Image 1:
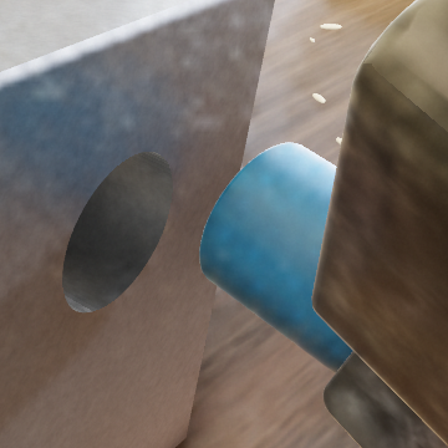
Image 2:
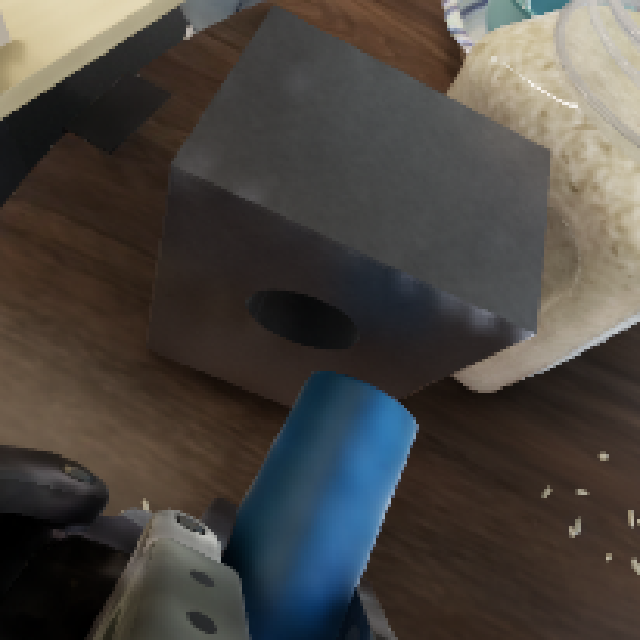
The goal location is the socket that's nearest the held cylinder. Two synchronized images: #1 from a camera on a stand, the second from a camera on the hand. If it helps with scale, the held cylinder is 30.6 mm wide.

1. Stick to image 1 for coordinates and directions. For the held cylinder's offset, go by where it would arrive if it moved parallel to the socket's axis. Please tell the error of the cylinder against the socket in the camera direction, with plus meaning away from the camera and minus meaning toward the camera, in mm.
+15.9 mm
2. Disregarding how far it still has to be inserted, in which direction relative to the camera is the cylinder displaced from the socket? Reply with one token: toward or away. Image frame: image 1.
away
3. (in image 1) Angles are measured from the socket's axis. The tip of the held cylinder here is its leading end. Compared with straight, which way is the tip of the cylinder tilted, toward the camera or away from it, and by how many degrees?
Away from the camera, 5.4°
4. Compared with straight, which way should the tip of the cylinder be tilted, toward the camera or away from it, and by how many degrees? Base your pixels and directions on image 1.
Toward the camera, 5.4°
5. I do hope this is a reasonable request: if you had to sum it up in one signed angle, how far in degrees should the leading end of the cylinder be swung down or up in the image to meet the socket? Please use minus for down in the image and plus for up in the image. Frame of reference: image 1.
-8.1°
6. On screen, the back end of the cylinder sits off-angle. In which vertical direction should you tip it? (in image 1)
Up
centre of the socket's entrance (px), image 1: (120, 233)
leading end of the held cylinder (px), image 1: (253, 212)
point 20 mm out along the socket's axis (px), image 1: (210, 281)
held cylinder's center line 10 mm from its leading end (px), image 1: (293, 239)
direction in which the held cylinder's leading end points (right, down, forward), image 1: [-0.68, -0.52, 0.52]
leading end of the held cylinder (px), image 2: (362, 401)
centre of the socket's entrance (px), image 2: (302, 321)
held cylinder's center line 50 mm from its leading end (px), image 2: (263, 615)
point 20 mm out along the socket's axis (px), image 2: (277, 390)
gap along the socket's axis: 15.1 mm
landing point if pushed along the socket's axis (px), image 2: (376, 349)
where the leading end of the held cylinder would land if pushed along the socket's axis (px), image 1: (188, 181)
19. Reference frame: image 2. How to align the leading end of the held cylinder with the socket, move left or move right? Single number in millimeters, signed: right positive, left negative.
-21.5
